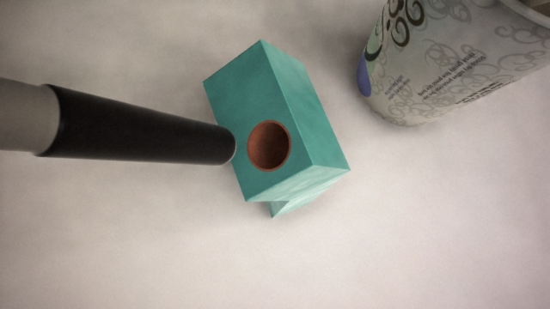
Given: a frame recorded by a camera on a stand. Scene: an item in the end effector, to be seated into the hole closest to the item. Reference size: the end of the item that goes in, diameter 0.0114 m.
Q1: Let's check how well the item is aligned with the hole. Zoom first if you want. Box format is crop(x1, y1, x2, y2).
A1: crop(120, 69, 360, 309)
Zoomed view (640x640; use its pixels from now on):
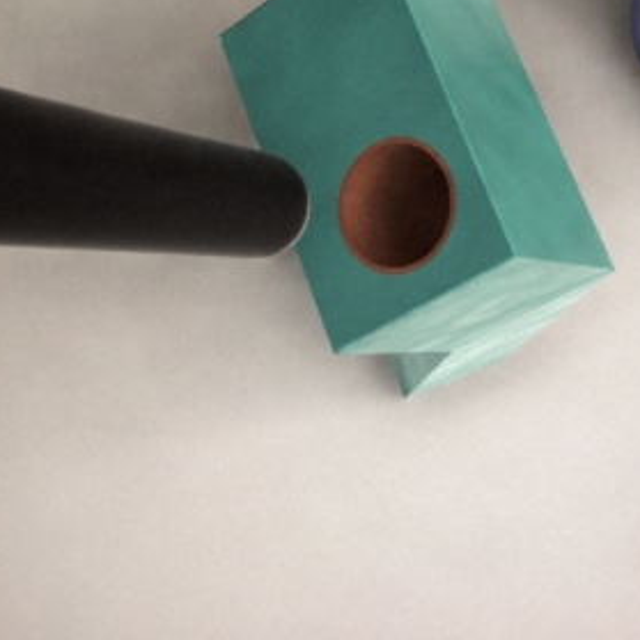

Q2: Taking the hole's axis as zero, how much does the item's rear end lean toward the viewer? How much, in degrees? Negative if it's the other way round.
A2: 1

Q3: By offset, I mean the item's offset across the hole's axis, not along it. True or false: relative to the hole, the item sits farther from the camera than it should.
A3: False

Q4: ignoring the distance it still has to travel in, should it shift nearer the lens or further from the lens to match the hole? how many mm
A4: further from the lens, 4 mm

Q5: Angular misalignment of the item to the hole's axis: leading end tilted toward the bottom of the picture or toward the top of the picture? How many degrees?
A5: 0 degrees

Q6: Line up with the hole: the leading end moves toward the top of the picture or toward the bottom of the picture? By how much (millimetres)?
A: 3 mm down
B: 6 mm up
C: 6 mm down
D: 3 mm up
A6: D

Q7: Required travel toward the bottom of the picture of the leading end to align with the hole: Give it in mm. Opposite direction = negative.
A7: -3
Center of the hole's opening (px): x=395, y=205
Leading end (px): x=277, y=208
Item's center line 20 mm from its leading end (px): x=139, y=188
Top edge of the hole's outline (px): x=405, y=143
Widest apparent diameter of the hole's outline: 125 px
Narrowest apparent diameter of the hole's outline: 106 px
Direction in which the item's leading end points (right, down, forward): [0.50, 0.07, 0.86]
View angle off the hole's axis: 32 degrees
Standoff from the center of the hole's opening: 28 mm
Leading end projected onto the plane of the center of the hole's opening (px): x=416, y=229
